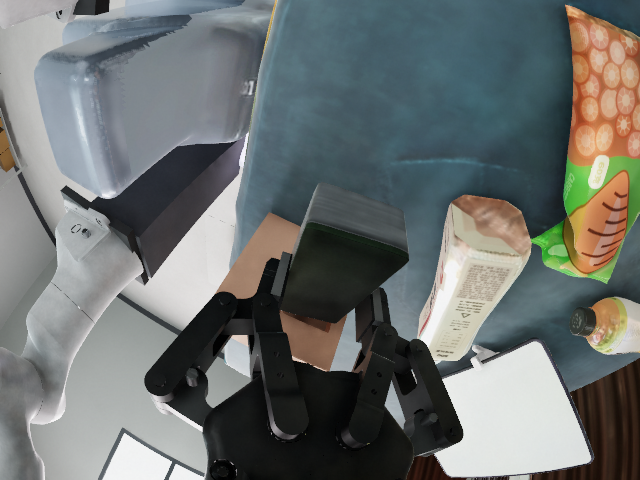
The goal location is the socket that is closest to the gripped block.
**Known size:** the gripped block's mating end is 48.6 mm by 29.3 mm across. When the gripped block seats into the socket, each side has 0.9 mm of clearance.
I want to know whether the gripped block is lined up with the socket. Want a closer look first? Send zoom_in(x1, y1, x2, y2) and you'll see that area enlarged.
zoom_in(200, 180, 430, 410)
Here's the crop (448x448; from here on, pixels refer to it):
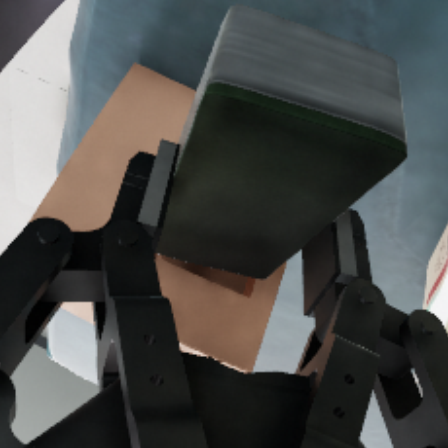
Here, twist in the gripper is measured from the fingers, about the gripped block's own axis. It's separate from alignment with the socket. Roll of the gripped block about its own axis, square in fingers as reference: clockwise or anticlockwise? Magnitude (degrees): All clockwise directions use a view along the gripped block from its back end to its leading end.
clockwise, 1°
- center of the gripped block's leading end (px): (212, 234)
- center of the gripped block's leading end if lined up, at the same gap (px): (210, 234)
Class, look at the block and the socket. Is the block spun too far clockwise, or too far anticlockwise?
anticlockwise
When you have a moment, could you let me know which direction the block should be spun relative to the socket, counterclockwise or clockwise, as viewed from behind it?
Clockwise
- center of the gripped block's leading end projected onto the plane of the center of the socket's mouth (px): (207, 242)
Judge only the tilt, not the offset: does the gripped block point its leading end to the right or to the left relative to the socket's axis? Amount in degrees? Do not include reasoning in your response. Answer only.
right, 4°
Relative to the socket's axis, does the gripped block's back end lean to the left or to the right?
left
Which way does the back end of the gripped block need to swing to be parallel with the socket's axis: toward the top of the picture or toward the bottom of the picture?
up
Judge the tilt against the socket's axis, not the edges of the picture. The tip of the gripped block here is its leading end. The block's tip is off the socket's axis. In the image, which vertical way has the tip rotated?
Up
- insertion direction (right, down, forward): [-0.32, 0.59, 0.74]
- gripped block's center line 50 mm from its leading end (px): (247, 183)
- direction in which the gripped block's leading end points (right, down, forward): [-0.26, 0.51, 0.82]
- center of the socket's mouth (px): (205, 242)
